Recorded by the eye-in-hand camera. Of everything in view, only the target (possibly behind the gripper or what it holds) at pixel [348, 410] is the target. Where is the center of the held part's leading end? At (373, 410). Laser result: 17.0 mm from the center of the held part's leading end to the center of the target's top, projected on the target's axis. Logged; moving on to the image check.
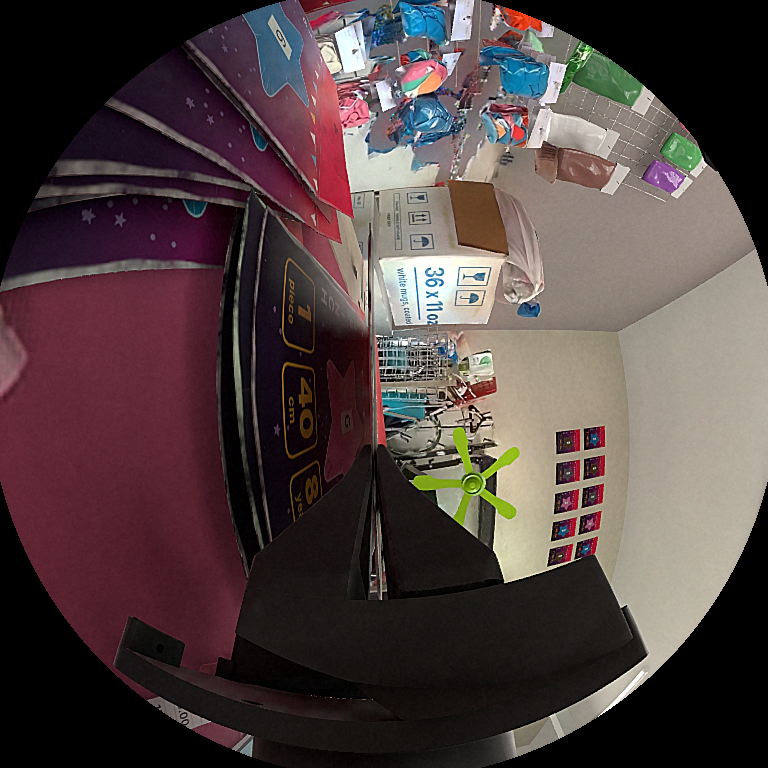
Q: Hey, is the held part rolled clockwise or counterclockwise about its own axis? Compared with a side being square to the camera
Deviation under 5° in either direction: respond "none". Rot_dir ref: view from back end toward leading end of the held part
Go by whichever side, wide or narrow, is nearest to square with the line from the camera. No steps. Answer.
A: none
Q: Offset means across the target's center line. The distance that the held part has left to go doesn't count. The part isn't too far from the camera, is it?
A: Yes, it is.
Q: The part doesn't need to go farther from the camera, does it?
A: No, it doesn't.
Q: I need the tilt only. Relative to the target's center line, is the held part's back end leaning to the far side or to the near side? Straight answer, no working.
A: Far side
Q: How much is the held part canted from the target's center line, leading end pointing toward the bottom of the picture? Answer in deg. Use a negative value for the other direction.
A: 0
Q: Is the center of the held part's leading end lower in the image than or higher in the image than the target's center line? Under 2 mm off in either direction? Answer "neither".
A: neither
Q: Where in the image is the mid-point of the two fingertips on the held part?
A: (374, 455)
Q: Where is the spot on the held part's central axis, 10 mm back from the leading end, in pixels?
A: (386, 409)
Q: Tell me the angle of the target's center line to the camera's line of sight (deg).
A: 76
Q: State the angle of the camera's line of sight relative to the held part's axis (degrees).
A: 89
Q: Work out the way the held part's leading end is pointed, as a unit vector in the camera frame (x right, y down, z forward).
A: [-1.00, 0.02, -0.03]
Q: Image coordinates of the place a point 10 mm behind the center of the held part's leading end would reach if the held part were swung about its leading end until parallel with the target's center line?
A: (386, 409)
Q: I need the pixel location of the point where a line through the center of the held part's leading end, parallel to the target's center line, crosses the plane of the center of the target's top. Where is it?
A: (351, 410)
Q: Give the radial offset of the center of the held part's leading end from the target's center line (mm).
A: 9.3
